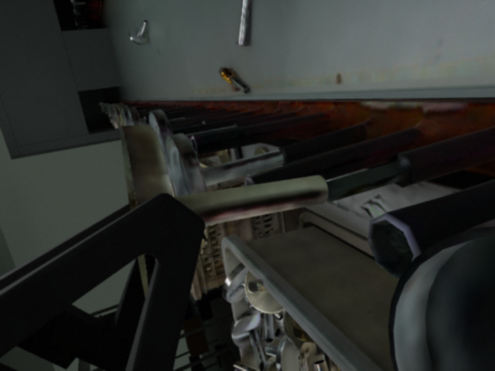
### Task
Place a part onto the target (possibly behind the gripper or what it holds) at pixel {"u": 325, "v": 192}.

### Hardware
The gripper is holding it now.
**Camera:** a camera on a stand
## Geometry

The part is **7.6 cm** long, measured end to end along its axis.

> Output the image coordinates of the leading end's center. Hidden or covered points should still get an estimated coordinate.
(319, 189)
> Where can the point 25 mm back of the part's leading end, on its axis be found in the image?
(267, 198)
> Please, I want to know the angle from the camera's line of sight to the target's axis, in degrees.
57
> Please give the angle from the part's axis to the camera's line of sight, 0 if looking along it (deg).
57
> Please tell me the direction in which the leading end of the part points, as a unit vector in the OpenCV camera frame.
[0.92, -0.14, 0.36]
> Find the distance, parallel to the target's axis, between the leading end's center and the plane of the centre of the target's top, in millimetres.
0.9 mm
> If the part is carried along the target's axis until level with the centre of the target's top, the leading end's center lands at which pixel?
(321, 188)
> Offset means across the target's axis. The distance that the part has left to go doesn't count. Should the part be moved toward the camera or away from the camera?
toward the camera
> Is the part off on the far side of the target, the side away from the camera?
Yes
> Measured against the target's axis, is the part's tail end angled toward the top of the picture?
yes
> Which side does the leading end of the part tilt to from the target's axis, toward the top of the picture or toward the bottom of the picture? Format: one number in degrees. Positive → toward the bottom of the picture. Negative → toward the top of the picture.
6
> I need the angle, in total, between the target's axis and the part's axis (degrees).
6
